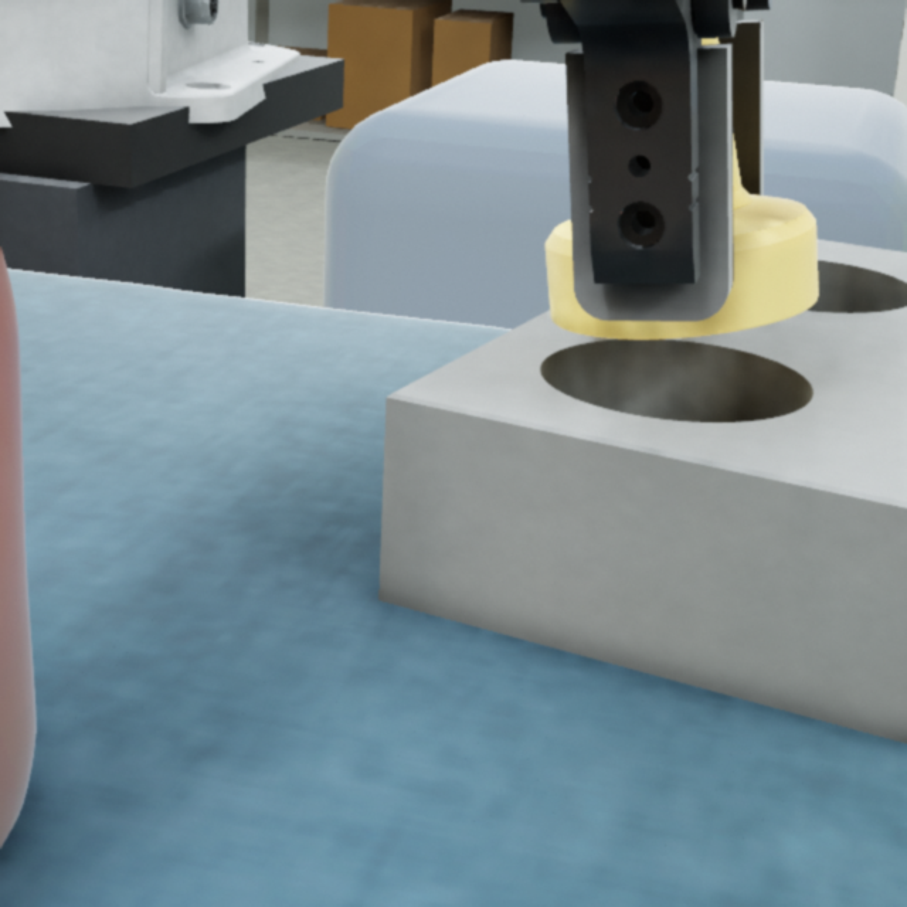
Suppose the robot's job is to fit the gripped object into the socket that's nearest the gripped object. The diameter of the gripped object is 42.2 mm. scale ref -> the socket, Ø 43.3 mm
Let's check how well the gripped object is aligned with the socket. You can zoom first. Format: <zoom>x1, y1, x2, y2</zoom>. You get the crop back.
<zoom>397, 120, 907, 630</zoom>
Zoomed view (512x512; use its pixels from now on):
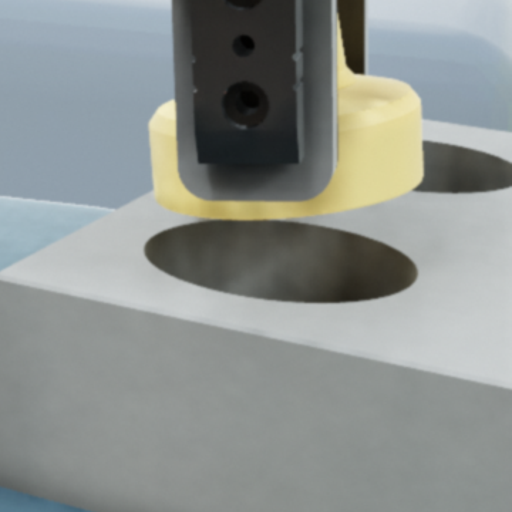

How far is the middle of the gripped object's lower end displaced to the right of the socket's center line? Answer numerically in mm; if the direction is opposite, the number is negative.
0.2

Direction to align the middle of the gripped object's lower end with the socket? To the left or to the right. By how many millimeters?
Left, 0.2 mm

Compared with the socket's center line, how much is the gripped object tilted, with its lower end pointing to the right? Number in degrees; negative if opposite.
11

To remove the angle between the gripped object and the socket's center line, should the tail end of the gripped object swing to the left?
No

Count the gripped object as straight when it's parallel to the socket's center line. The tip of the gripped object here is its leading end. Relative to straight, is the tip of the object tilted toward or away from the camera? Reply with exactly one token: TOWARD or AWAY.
TOWARD
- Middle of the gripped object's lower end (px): (288, 188)
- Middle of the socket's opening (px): (280, 258)
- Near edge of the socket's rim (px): (275, 301)
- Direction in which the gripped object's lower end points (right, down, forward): [0.13, 0.95, 0.29]
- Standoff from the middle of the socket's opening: 11.3 mm
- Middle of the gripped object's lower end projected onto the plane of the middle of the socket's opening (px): (281, 257)
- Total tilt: 11 degrees
